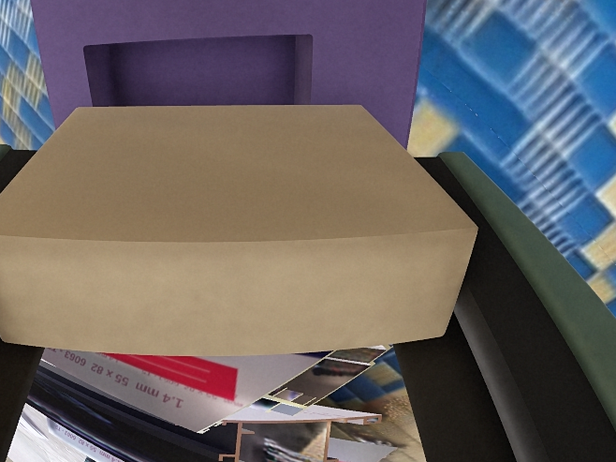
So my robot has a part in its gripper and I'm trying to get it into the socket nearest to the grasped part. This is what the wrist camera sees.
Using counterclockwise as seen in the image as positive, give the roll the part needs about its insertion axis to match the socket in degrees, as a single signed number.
2
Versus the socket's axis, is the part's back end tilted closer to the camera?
yes
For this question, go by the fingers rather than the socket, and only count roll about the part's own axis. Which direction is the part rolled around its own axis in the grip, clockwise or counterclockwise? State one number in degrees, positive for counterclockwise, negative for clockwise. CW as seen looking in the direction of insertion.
+1
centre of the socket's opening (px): x=203, y=140
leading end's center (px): x=219, y=233
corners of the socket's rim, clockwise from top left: x=82, y=45, x=313, y=34, x=303, y=217, x=116, y=224
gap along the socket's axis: 33.1 mm
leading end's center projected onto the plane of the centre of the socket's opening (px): x=218, y=141
